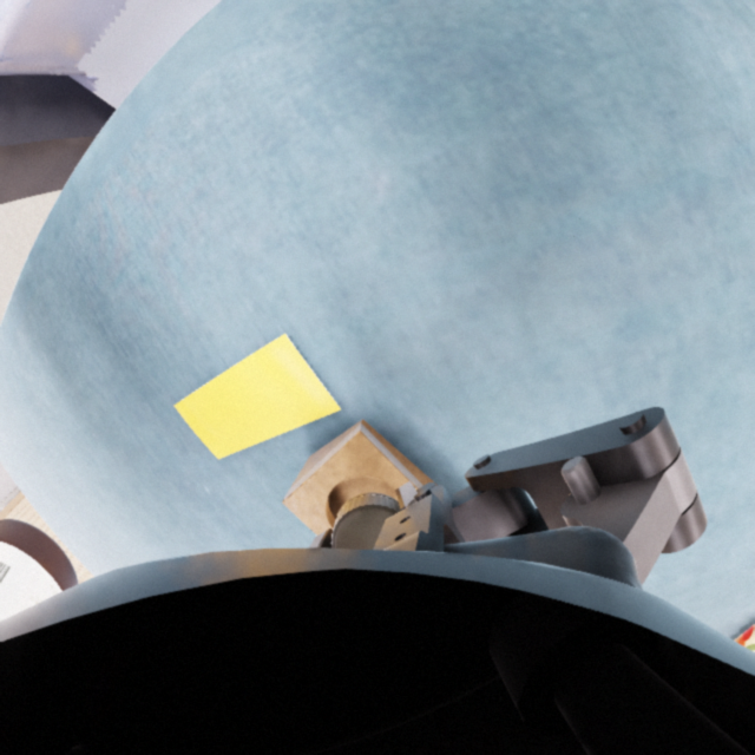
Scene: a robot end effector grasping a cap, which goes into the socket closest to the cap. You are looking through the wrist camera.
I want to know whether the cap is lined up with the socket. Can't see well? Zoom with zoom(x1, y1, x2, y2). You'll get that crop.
zoom(300, 420, 460, 580)
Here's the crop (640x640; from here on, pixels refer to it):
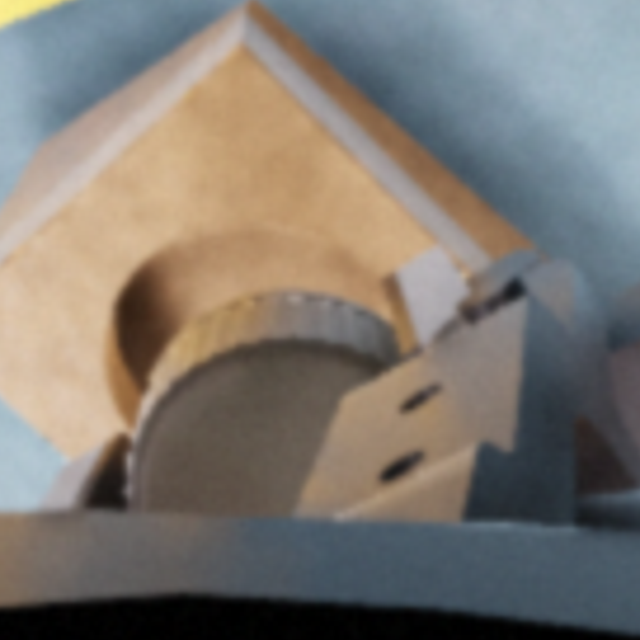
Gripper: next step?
Tilt the cap's rear end 9° farther from the camera, pivoting on its leading end. Shift the cap 4 mm left and 4 mm farther from the camera. Then slide it straight in.
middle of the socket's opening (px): (258, 365)
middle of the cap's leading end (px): (296, 437)
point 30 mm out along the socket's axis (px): (255, 487)
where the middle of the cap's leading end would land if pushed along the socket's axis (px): (293, 332)
